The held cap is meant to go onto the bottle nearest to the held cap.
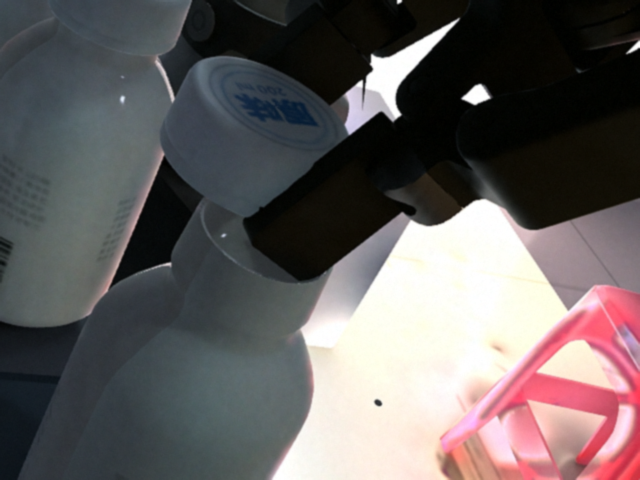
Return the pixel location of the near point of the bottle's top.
[250, 272]
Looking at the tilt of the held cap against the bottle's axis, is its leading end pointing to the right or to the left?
left
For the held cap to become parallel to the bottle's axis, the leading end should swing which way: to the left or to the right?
right
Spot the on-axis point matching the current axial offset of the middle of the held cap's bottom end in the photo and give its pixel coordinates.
[282, 205]
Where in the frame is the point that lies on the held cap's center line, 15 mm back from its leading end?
[270, 112]
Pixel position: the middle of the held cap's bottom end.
[242, 166]
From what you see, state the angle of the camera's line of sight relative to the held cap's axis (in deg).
62°
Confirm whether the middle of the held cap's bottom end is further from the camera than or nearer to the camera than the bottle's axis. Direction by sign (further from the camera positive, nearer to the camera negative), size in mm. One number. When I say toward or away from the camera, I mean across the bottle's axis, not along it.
7
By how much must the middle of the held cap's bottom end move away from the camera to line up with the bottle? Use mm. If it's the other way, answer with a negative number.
-7
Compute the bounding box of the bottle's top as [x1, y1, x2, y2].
[197, 188, 334, 284]
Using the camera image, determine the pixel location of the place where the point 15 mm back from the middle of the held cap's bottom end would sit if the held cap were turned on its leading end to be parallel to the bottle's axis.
[268, 111]
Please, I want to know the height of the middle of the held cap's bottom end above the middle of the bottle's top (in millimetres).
8 mm
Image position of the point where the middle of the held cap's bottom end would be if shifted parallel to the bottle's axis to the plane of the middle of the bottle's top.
[227, 195]
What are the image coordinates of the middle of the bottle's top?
[267, 234]
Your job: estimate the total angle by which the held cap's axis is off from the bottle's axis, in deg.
2°
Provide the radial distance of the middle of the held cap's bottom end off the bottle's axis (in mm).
14 mm
